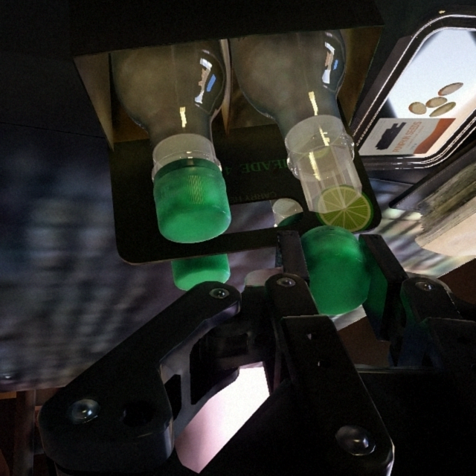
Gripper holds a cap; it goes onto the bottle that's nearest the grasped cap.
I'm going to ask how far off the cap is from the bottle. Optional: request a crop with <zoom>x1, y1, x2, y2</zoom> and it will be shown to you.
<zoom>210, 100, 440, 330</zoom>
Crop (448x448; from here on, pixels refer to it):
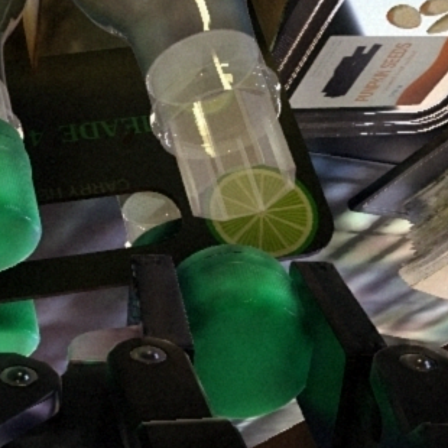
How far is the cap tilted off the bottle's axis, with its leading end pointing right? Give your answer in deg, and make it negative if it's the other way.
0
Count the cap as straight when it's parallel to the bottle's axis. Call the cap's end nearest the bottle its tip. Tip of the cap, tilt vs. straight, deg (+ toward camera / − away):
-35°
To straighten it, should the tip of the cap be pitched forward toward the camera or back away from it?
The tip should be pitched forward toward the camera.
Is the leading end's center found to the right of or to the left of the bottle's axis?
Left
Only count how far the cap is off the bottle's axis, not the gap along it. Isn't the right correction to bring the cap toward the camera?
Yes
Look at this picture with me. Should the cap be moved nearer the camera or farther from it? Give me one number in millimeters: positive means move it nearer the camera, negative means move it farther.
+11.4 mm
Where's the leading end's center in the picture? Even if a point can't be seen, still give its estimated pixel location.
(226, 301)
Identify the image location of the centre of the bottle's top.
(243, 192)
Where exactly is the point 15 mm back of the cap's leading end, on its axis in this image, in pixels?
(238, 346)
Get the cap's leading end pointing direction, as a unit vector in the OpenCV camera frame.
[0.03, -0.50, 0.87]
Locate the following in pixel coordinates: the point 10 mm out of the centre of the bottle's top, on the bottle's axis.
(258, 238)
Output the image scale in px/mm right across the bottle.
5.5
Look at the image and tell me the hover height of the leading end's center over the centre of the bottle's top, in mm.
15.5
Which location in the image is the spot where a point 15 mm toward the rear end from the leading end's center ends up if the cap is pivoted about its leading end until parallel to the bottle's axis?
(248, 373)
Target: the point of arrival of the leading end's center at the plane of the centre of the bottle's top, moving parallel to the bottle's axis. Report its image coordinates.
(205, 231)
